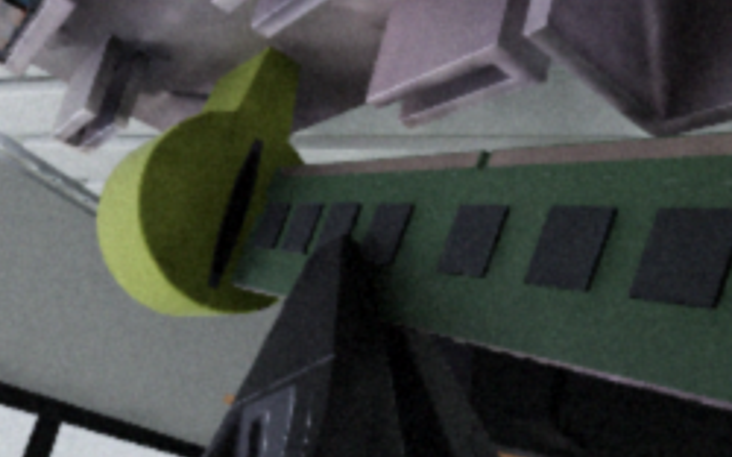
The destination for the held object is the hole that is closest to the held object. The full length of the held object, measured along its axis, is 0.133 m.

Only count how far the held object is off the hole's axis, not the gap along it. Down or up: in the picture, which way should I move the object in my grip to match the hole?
up
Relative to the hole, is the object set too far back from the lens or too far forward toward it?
Too far back from the lens, 1.4 mm.
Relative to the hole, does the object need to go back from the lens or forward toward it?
Forward toward the lens, 1.4 mm.
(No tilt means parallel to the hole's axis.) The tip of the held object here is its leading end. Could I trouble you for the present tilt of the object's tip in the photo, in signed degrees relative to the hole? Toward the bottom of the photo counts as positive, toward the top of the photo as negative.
-8°
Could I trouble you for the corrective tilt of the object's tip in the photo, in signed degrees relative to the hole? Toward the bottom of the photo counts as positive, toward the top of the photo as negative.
+8°
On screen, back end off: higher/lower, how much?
Lower, 8°
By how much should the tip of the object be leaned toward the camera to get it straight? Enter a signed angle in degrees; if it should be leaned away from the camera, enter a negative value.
6°
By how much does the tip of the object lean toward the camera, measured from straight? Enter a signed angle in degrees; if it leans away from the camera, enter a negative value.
-6°
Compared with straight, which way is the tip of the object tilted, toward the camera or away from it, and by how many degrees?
Away from the camera, 6°
